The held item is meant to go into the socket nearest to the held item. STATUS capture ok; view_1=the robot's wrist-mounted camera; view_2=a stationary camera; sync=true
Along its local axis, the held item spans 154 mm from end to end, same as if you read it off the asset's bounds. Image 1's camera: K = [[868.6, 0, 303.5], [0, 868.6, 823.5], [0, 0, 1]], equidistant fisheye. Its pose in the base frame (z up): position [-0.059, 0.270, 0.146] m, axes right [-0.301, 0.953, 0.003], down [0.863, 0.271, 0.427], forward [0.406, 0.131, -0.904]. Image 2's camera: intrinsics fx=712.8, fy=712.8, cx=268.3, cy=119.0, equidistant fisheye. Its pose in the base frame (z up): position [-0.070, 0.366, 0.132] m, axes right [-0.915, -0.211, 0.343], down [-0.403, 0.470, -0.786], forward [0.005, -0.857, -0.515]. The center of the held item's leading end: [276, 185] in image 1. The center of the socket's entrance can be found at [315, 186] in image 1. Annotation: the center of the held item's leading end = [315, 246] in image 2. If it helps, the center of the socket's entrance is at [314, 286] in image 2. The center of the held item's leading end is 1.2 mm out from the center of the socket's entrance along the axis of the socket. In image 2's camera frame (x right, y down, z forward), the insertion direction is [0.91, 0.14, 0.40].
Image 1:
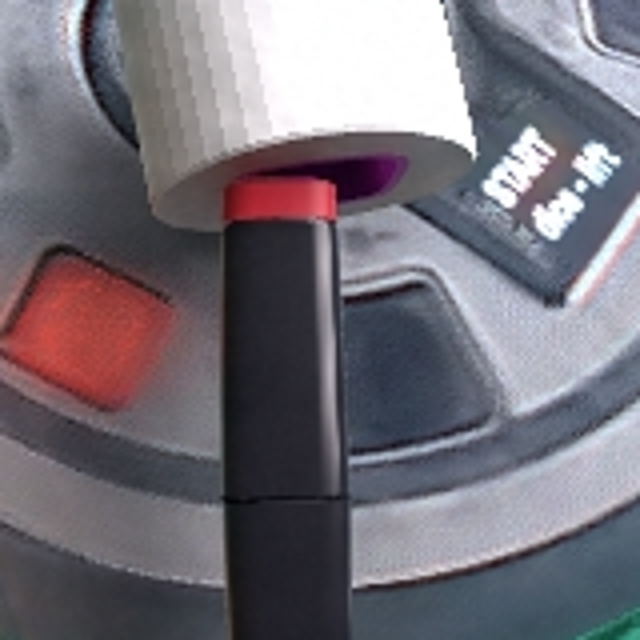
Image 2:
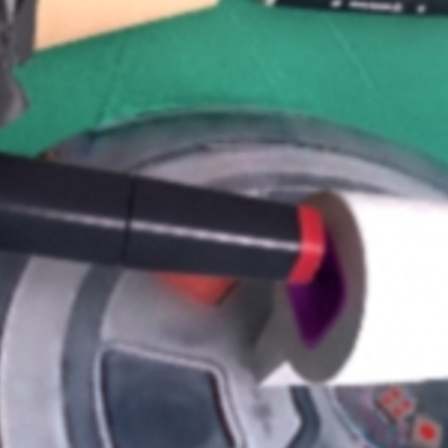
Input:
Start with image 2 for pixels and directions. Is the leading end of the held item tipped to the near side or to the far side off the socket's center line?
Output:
Near side

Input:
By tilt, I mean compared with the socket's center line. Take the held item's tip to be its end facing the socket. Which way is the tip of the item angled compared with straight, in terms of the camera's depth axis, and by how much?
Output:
Toward the camera, 10°
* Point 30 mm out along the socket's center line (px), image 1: [359, 415]
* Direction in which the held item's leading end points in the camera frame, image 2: [0.96, 0.16, 0.22]
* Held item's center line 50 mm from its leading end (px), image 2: [56, 210]

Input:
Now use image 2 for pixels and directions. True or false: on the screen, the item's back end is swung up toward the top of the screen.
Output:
True

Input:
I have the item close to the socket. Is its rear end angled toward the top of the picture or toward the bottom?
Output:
Top
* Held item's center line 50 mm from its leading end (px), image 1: [287, 594]
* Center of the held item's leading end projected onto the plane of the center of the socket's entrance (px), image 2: [320, 246]

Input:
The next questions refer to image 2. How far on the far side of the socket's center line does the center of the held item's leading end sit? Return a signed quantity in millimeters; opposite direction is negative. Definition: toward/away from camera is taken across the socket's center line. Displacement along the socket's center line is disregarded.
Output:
-1.7

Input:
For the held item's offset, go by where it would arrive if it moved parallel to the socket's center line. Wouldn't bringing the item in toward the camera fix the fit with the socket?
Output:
No
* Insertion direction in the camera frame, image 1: [-0.18, -0.89, -0.42]
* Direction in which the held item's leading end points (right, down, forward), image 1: [-0.02, -0.86, -0.51]
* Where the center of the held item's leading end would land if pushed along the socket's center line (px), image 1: [275, 176]

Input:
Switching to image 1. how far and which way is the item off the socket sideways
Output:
4.3 mm left
